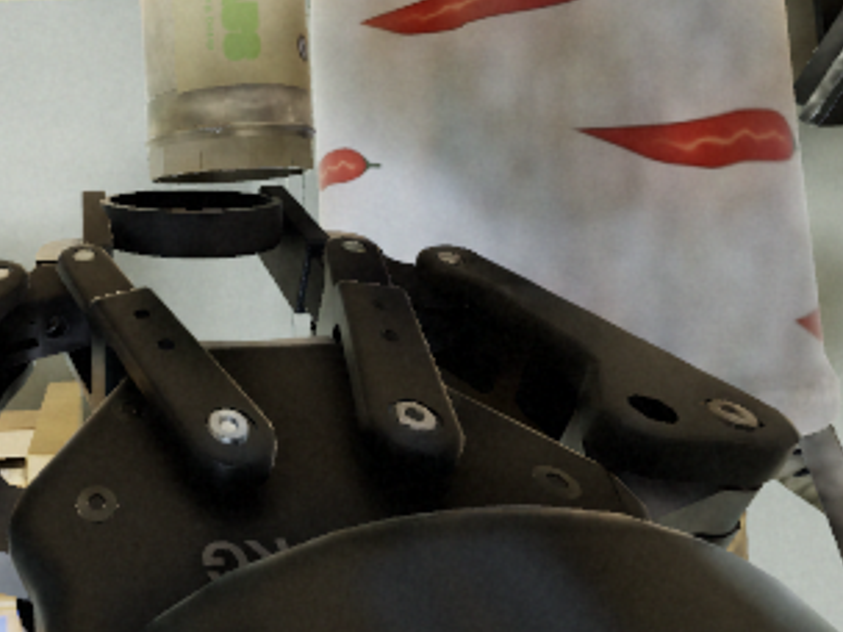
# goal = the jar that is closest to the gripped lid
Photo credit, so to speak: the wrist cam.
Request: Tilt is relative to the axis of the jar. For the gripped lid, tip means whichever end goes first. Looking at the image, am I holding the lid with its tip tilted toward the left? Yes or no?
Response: No

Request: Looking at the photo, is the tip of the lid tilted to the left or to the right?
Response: To the right.

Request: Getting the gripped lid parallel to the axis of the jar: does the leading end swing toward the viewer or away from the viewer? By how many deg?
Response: away, 10 degrees

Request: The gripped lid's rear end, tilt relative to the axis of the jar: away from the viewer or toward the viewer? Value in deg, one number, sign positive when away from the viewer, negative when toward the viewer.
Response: 10
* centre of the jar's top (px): [229, 177]
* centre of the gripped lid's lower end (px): [188, 198]
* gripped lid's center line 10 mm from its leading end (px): [188, 233]
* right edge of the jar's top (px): [312, 172]
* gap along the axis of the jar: 5.5 mm
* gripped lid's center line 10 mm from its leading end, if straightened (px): [190, 234]
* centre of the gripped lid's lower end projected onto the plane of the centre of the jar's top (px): [187, 179]
